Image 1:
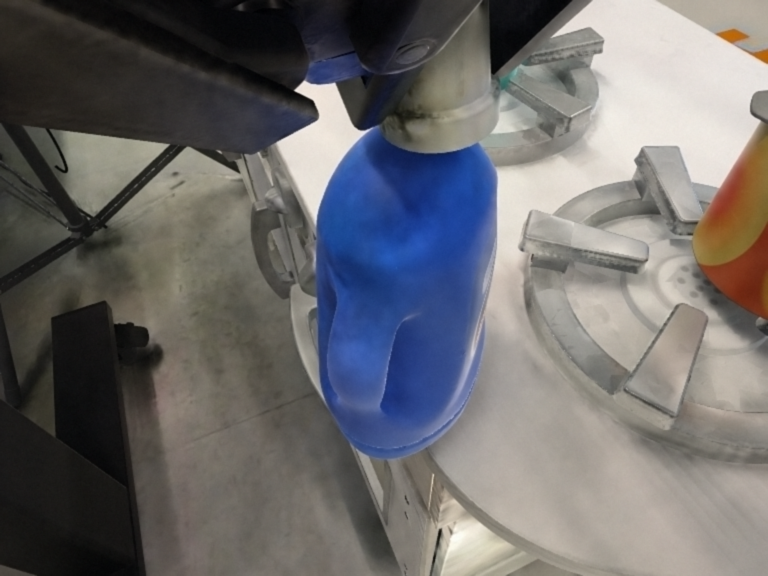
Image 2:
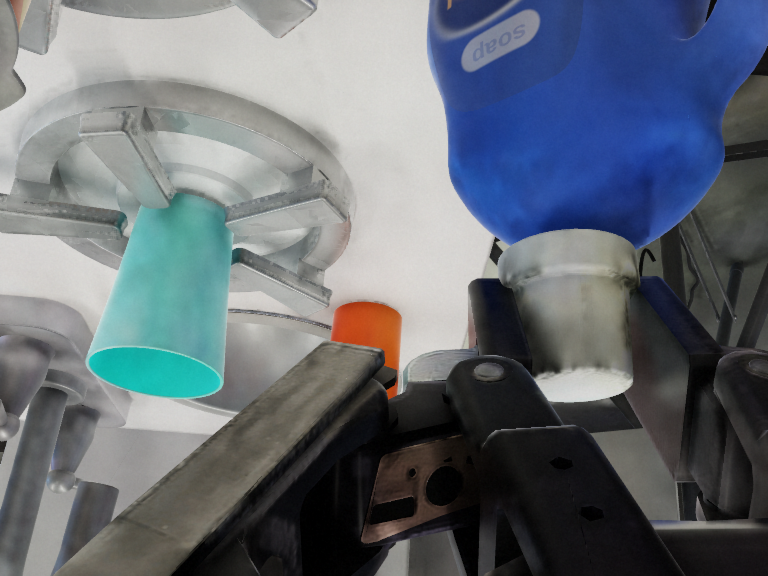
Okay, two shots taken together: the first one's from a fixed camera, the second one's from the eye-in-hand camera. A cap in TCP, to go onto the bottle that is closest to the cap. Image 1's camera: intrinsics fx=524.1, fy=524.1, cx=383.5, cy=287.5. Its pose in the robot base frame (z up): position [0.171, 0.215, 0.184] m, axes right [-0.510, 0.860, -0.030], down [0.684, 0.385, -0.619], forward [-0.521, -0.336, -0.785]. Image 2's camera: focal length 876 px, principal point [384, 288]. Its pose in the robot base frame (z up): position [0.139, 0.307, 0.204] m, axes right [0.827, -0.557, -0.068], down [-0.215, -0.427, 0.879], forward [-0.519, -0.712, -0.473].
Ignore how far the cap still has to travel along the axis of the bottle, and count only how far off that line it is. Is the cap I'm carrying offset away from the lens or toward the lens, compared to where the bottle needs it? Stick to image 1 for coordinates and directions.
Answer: It's offset away from the lens.
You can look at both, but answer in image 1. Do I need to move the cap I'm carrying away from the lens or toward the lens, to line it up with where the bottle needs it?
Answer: I need to move it toward the lens.
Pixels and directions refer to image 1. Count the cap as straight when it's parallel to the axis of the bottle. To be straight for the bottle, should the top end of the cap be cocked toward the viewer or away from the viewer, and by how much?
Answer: Toward the viewer, 2°
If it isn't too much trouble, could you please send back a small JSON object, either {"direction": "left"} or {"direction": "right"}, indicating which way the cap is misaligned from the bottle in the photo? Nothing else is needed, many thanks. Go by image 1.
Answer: {"direction": "right"}
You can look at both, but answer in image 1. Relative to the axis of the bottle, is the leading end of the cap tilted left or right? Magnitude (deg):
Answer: 5° right
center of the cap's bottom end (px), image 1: [437, 118]
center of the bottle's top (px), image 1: [406, 140]
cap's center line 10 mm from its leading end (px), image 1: [435, 73]
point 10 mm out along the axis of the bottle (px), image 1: [407, 98]
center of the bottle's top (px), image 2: [595, 245]
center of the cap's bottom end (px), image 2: [566, 259]
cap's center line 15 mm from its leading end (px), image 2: [572, 334]
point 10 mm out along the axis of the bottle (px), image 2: [598, 291]
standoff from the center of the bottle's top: 4.7 mm
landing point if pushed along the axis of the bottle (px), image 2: [565, 237]
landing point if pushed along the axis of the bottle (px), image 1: [436, 137]
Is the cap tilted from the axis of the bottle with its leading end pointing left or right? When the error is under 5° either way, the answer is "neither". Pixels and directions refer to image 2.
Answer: neither
